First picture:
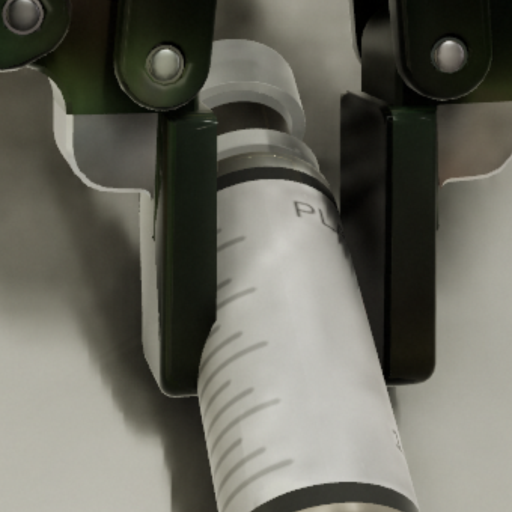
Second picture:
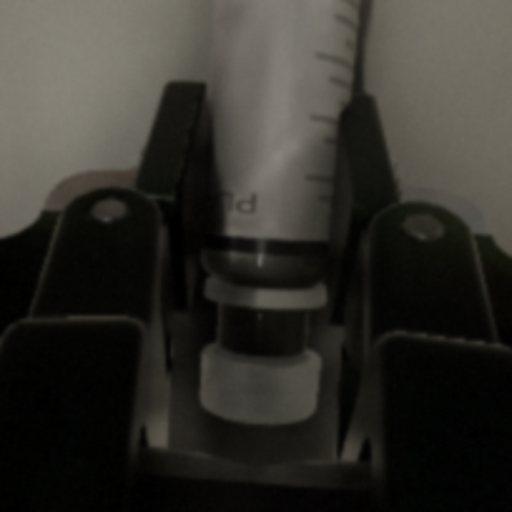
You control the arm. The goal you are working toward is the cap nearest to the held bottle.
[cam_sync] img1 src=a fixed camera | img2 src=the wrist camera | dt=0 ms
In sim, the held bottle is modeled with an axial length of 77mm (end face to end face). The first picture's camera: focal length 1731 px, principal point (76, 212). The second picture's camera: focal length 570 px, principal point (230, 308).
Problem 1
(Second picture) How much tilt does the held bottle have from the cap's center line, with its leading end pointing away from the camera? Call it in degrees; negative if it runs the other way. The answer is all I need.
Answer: 0

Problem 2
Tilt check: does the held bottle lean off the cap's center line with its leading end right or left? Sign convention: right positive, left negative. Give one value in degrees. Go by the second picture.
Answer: 0
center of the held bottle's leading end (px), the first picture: (235, 139)
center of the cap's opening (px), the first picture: (233, 134)
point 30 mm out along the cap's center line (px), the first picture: (265, 284)
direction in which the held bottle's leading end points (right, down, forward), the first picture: [-0.09, -0.72, 0.69]
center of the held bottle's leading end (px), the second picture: (261, 347)
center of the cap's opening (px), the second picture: (261, 353)
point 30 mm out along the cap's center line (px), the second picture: (274, 188)
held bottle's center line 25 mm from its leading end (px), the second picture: (271, 210)
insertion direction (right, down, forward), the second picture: [-0.07, 0.98, 0.16]
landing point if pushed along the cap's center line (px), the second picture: (260, 353)
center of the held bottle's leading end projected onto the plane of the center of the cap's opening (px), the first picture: (234, 134)
